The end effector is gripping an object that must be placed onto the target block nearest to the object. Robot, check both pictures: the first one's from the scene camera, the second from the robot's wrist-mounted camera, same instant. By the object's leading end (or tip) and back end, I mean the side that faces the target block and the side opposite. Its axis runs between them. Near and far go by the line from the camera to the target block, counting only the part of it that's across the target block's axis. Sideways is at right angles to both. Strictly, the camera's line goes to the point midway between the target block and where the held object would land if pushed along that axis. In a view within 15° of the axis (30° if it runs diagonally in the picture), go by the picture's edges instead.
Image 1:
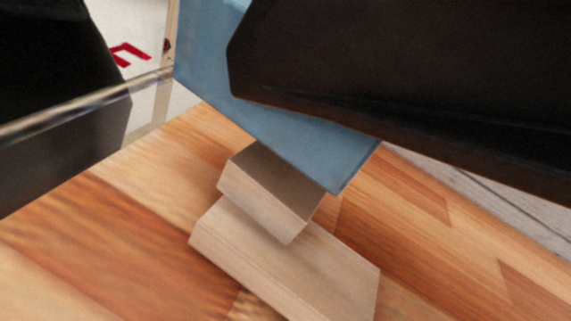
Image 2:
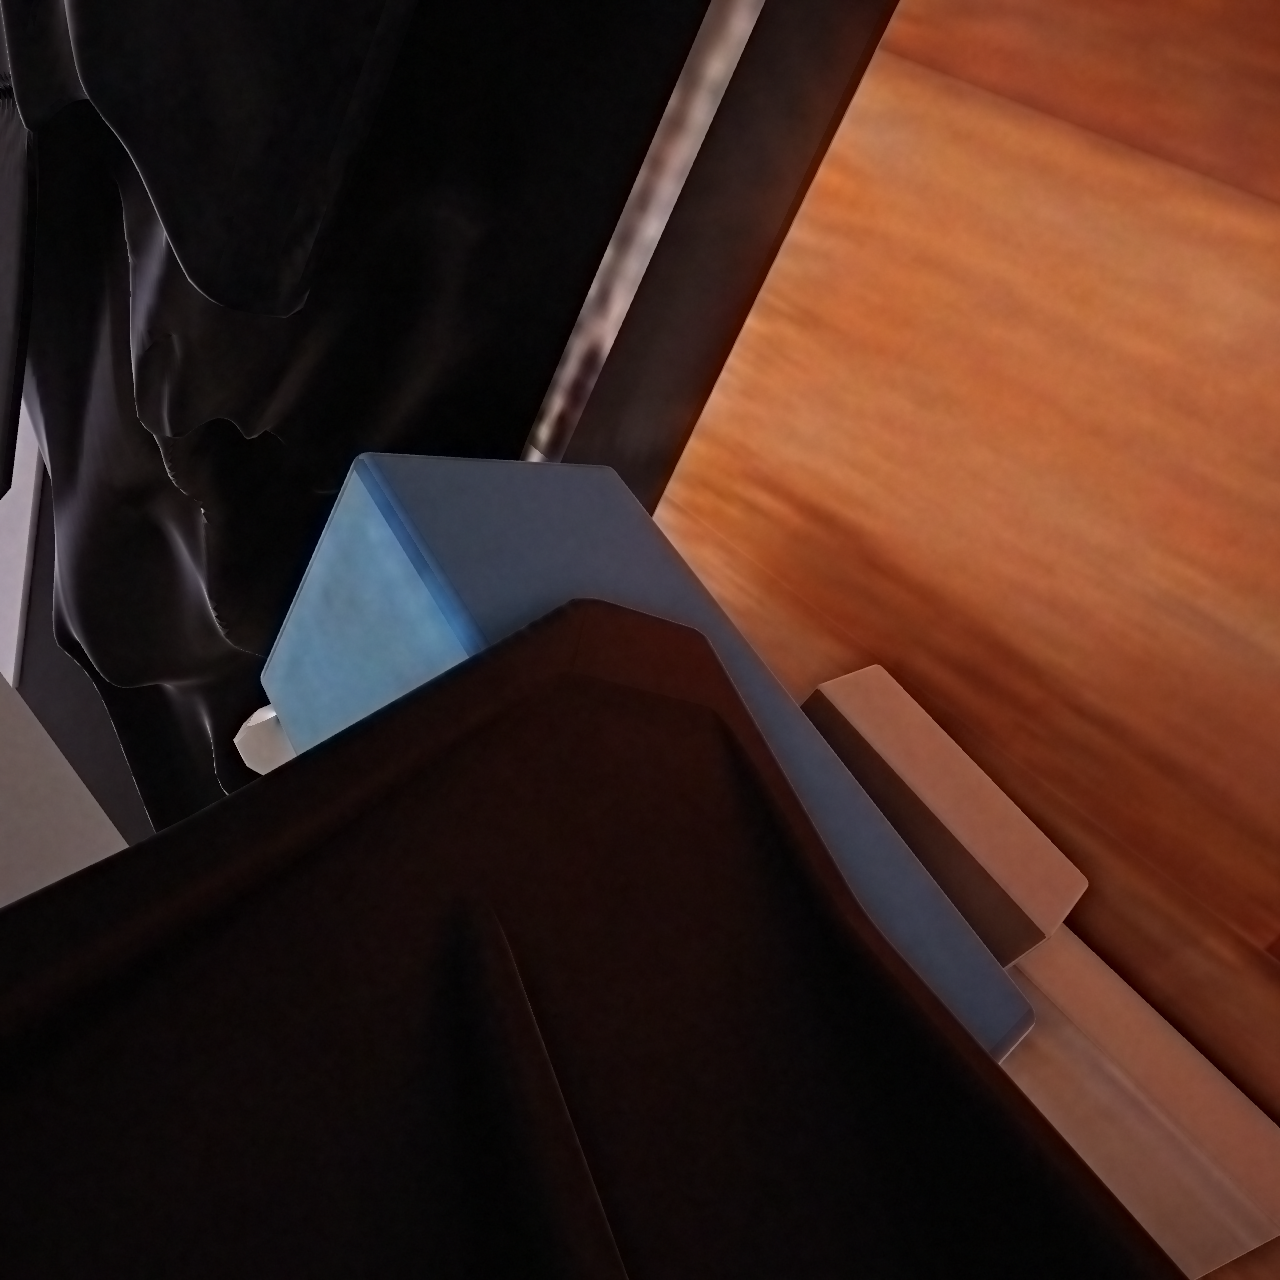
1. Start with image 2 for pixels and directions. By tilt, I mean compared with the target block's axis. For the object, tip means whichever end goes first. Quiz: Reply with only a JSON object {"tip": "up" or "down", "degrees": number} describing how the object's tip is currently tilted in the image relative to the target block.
{"tip": "down", "degrees": 4.0}
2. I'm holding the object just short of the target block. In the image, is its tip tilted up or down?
Down
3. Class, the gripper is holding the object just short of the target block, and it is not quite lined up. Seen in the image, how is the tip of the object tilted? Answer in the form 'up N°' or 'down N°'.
down 4.0°
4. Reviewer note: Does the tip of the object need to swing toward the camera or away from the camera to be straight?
The tip needs to swing 2.1° away from the camera.
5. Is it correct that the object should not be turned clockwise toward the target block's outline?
Yes
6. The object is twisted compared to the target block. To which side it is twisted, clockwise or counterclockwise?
Clockwise
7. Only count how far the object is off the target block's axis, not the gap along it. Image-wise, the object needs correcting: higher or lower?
Lower
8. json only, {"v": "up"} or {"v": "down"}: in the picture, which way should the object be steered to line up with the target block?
{"v": "down"}
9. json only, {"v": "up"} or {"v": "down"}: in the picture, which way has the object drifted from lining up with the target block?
{"v": "up"}
